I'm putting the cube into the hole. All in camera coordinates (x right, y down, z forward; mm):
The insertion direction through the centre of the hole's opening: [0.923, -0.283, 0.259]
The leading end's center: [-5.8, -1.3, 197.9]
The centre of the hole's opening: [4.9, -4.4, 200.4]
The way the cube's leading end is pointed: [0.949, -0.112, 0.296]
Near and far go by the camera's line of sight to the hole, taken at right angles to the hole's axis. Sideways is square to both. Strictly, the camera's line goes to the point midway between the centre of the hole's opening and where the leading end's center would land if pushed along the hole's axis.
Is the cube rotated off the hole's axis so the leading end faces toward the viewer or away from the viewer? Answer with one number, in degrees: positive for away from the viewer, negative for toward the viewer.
2
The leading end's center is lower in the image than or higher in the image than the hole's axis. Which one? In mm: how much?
0.2 mm higher
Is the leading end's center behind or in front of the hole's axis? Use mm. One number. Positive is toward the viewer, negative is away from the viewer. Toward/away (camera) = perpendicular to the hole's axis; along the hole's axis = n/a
-0.5
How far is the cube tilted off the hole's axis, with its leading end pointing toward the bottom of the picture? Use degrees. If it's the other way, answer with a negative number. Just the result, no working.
10
